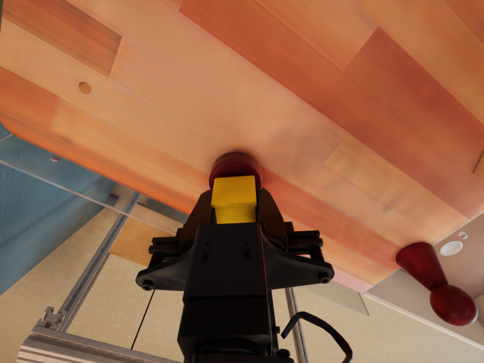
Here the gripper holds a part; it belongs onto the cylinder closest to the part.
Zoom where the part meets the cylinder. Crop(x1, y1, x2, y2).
crop(190, 130, 300, 240)
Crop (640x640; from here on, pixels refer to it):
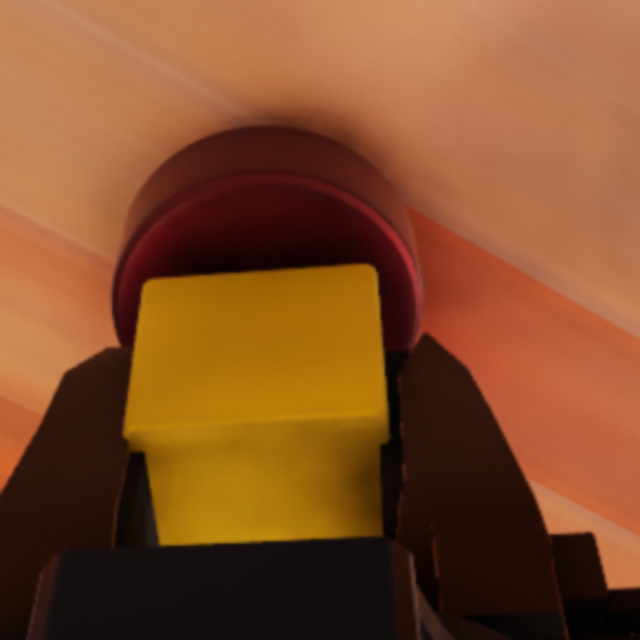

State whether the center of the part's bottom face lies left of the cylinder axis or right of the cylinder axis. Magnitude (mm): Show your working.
Leading end at (269, 355), cylinder at (267, 316)
Gap along the axis ≈ 4.7 mm
Pushed straight on, it lands at (269, 335)
Its miss has a component of 2.9 px right
Scale that way ≈ 7.42 px/mm
Offset = 2.9 / 7.42 = 0.4 mm
Final answer: 0.4 mm right

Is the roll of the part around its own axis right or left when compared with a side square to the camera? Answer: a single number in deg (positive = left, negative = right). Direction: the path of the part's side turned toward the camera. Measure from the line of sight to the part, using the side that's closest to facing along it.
+6

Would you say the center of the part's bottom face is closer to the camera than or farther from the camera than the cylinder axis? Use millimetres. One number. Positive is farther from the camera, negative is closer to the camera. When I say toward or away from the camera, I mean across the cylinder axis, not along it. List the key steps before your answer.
Leading end at (269, 355), cylinder at (267, 316)
Gap along the axis ≈ 4.7 mm
Pushed straight on, it lands at (269, 335)
Its miss has a component of 19.0 px farther from the camera
Scale that way ≈ 6.21 px/mm
Offset = 19.0 / 6.21 = 3.1 mm
Final answer: +3.1

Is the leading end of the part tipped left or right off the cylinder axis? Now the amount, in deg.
0°

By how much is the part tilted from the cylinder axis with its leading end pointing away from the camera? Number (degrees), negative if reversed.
-5

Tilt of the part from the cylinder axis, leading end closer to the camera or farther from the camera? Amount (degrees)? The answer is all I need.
5° closer
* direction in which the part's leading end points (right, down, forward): [-0.01, -0.61, 0.79]
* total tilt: 5°
